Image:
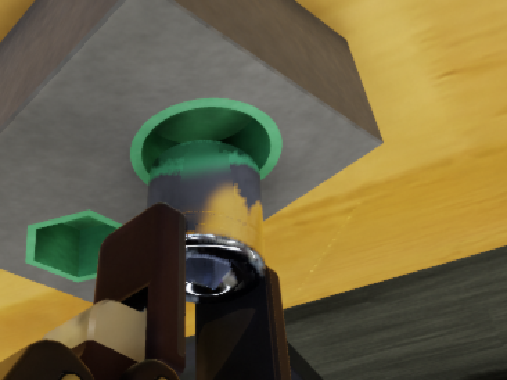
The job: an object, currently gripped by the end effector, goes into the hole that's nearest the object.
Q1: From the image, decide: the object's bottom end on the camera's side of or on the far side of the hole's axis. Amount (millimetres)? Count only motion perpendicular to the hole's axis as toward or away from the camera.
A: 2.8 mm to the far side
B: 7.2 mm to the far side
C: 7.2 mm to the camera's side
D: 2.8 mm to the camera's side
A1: B
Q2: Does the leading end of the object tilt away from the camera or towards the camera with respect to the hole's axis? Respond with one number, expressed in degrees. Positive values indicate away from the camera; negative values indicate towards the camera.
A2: 1
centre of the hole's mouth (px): (205, 153)
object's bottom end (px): (204, 177)
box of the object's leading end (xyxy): [149, 139, 260, 210]
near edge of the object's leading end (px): (200, 139)
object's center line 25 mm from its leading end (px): (202, 263)
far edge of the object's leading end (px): (208, 210)
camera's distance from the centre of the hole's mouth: 16.4 cm
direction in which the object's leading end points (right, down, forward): [0.08, -0.73, 0.68]
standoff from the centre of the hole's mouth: 1.4 mm
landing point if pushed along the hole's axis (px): (204, 172)
